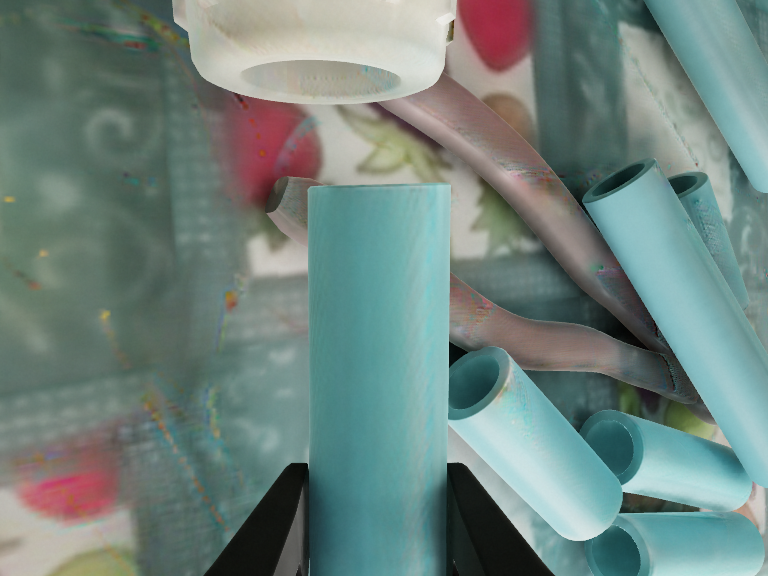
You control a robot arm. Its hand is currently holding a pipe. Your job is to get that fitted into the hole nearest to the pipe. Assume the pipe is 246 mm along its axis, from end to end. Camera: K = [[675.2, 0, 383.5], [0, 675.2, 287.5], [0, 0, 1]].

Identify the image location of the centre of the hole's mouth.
[321, 81]

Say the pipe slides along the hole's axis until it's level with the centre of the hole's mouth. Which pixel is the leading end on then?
[379, 84]

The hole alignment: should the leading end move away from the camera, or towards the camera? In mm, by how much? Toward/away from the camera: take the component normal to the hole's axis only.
1.5 mm towards

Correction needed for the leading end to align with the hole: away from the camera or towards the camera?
towards

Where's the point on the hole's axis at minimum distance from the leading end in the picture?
[321, 179]

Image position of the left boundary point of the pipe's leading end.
[307, 180]

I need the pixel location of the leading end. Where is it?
[379, 181]

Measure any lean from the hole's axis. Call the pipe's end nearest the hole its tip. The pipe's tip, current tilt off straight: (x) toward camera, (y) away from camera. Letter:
x

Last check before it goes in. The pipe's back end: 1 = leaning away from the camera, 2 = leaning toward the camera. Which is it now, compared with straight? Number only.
1

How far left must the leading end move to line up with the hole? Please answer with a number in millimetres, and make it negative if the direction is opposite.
8.4

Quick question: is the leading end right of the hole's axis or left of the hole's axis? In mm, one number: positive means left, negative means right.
-8.4
